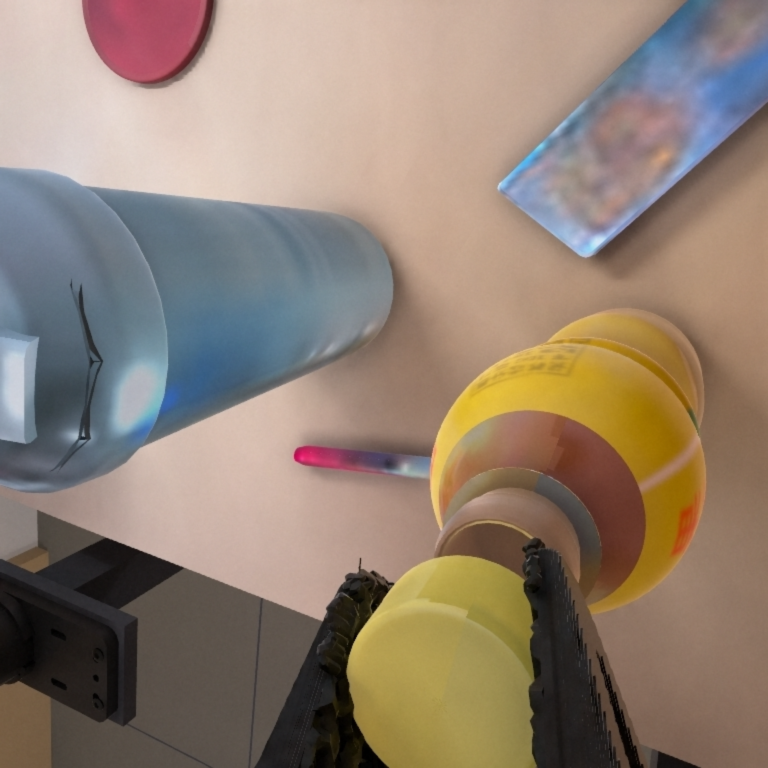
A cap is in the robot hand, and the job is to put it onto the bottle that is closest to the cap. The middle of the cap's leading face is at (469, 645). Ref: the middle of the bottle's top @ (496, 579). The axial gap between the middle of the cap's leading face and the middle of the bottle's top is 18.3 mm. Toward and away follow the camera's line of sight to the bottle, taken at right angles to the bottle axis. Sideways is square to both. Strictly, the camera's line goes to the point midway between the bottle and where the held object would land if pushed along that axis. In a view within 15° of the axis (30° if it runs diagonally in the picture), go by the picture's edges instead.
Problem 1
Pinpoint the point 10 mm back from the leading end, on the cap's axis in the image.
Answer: (453, 678)
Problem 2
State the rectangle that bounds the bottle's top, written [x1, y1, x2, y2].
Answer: [432, 514, 565, 643]
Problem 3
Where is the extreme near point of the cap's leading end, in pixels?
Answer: (515, 571)
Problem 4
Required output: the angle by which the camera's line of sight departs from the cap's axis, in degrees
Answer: 31.9 deg
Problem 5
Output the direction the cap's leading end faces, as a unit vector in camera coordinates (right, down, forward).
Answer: [0.36, -0.14, 0.92]
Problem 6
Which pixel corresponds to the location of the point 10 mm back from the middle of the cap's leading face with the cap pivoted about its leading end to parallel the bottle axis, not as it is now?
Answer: (448, 680)
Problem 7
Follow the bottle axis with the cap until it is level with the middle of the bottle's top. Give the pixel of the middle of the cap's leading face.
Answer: (500, 593)
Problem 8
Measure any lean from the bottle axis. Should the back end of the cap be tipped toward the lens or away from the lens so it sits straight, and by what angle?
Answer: Away from the lens, 4.2°
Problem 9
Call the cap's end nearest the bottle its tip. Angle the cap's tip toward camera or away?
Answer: toward
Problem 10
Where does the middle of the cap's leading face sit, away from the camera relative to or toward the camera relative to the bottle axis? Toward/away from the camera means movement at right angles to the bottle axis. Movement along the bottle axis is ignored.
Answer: away
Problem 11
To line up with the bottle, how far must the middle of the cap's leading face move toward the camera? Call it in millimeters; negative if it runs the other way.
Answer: 1.9
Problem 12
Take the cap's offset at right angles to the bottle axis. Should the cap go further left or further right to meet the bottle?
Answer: left
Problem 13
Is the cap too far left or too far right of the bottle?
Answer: right
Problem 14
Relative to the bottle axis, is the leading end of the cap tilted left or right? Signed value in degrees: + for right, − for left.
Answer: -2.2
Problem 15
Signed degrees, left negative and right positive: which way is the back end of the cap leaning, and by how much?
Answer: +2.2°
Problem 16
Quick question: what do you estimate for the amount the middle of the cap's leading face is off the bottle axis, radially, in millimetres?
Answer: 2.8 mm
